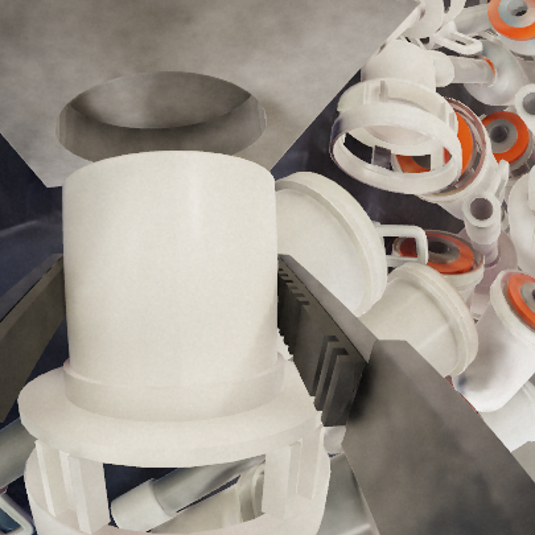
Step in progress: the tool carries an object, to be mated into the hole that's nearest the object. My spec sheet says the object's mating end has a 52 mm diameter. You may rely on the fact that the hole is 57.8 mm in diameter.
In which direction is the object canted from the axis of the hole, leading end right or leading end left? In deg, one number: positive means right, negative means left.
1

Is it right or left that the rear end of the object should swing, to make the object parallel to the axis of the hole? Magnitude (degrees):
1° right

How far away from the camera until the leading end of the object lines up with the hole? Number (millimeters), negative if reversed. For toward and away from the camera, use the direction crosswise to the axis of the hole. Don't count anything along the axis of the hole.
6

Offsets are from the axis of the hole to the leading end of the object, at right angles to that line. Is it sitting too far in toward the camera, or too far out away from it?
Too far in toward the camera

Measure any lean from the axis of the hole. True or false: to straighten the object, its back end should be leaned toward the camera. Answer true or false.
true

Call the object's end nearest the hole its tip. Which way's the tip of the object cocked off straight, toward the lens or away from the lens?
Toward

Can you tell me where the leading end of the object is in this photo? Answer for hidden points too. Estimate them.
(168, 183)

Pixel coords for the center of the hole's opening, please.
(161, 131)

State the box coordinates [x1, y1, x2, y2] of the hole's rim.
[55, 71, 266, 168]

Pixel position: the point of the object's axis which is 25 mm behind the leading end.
(171, 282)

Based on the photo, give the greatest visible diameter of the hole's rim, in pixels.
212

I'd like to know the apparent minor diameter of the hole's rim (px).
96

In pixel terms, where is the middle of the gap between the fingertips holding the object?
(170, 274)

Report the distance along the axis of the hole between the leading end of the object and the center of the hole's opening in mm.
18 mm

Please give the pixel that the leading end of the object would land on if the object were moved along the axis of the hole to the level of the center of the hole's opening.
(165, 121)

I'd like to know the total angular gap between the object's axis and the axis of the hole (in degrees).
5
